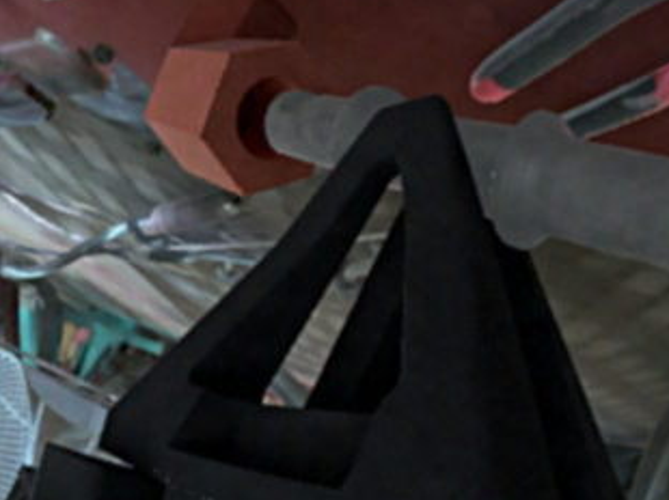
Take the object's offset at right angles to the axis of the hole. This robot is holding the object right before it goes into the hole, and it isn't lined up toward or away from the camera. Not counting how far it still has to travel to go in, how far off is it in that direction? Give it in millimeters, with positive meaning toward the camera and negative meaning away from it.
+9.5 mm
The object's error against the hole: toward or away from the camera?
Toward
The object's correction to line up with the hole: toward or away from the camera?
Away
